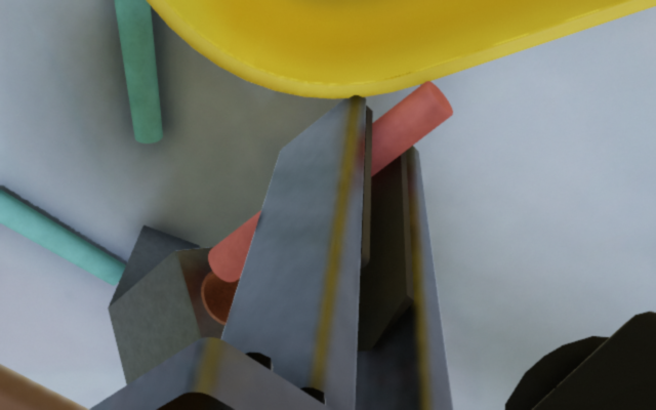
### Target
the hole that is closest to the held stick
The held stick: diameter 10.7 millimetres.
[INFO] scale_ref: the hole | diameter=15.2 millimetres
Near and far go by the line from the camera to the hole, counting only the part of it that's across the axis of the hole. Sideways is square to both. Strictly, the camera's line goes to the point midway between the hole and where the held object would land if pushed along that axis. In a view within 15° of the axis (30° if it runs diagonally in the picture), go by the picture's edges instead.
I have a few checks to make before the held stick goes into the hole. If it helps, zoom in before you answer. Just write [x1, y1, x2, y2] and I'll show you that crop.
[130, 190, 290, 350]
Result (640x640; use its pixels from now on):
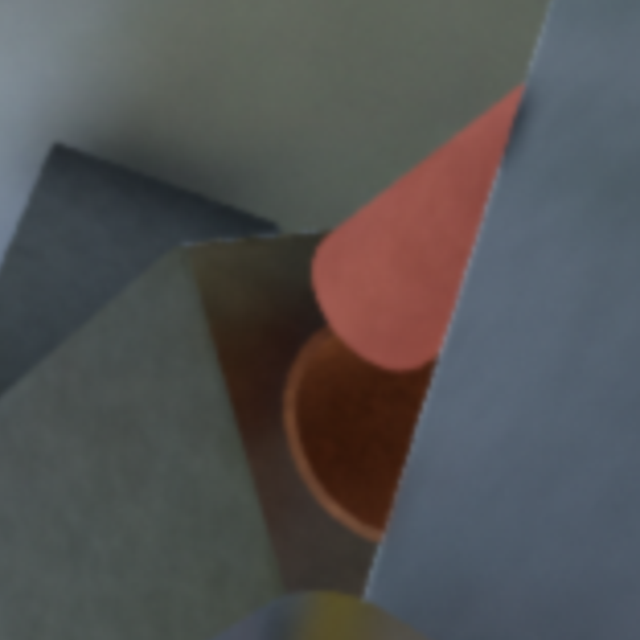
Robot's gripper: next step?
Tilt the held stick's tail end 14° toward the camera, pivoting on its leading end. Shift the held stick 7.8 mm down in the image. Then push it straight in.
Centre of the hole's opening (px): [394, 428]
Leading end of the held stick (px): [372, 302]
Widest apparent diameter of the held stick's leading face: 160 px
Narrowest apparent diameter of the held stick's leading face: 99 px
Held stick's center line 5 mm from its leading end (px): [421, 265]
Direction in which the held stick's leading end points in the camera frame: [-0.72, 0.54, 0.44]
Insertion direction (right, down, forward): [-0.62, 0.45, 0.64]
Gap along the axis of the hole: 5.7 mm
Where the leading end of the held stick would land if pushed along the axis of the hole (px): [330, 334]
